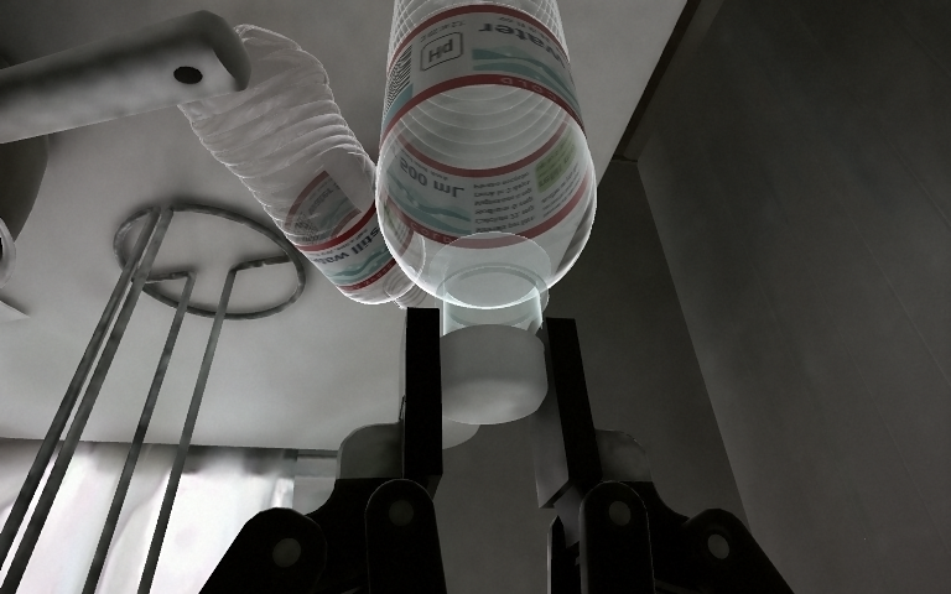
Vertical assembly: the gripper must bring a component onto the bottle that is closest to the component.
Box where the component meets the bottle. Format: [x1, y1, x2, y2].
[390, 220, 610, 440]
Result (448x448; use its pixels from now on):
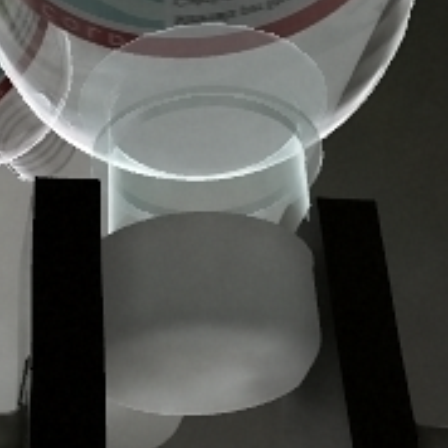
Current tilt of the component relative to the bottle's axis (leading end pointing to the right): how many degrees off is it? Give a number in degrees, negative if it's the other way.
-1
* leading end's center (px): [195, 278]
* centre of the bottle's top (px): [206, 168]
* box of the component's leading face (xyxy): [74, 211, 314, 334]
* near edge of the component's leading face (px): [190, 211]
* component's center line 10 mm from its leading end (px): [200, 357]
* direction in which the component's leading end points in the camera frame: [-0.05, -0.80, 0.59]
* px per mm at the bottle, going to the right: 8.2
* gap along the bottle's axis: 1.5 cm
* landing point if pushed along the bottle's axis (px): [189, 171]
